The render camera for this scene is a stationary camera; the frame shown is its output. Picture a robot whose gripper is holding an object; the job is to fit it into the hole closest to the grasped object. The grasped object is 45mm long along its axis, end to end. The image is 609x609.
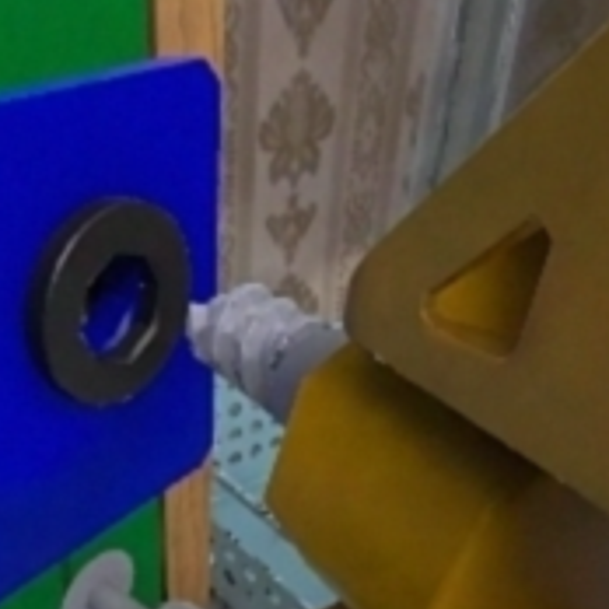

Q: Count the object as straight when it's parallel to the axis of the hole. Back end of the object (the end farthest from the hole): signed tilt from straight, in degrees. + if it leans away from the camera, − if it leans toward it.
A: -19.7°

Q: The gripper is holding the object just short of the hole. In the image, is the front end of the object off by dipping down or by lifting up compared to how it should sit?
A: up

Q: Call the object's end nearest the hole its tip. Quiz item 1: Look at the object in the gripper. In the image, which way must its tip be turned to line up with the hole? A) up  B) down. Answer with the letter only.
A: B

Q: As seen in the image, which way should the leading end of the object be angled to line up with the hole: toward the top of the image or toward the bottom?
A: bottom

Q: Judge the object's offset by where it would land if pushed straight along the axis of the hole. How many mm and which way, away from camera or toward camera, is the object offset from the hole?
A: 5.5 mm away from the camera.

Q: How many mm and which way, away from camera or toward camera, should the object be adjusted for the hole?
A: 5.5 mm toward the camera.

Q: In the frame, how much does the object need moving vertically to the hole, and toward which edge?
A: 2.3 mm, toward the bottom edge

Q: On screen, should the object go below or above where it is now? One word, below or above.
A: below

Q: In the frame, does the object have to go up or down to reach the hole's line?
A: It has to go down in the frame.
